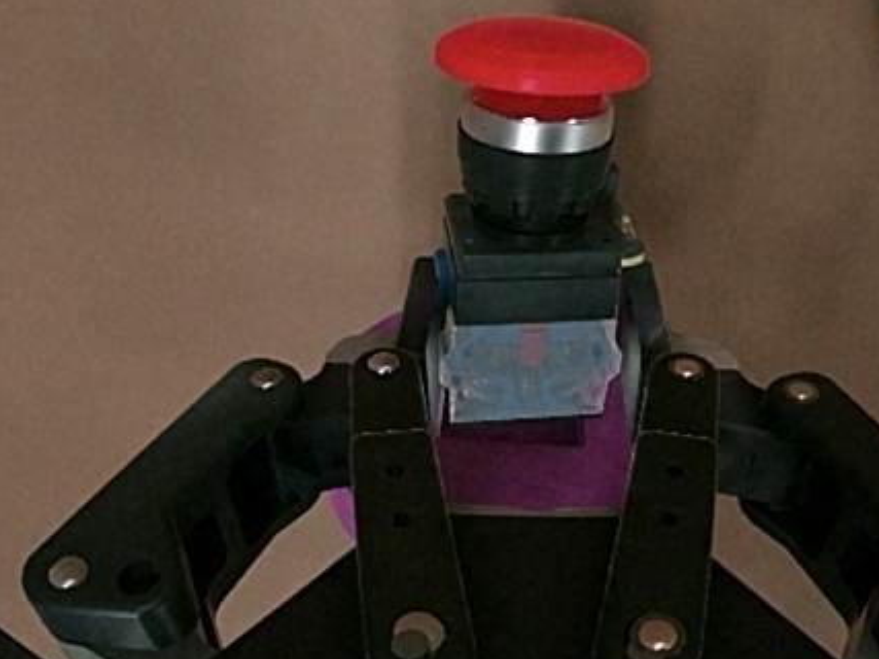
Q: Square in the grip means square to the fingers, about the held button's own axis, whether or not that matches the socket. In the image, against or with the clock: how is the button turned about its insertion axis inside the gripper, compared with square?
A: against the clock

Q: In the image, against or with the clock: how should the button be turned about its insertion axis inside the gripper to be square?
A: with the clock

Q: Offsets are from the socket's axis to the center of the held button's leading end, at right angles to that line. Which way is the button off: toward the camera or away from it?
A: Toward the camera, 26.5 mm.

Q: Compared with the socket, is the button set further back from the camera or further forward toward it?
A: Further forward

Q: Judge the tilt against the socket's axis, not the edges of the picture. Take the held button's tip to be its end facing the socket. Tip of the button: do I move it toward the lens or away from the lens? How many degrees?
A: Away from the lens, 4.3°

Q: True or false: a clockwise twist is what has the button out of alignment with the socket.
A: False
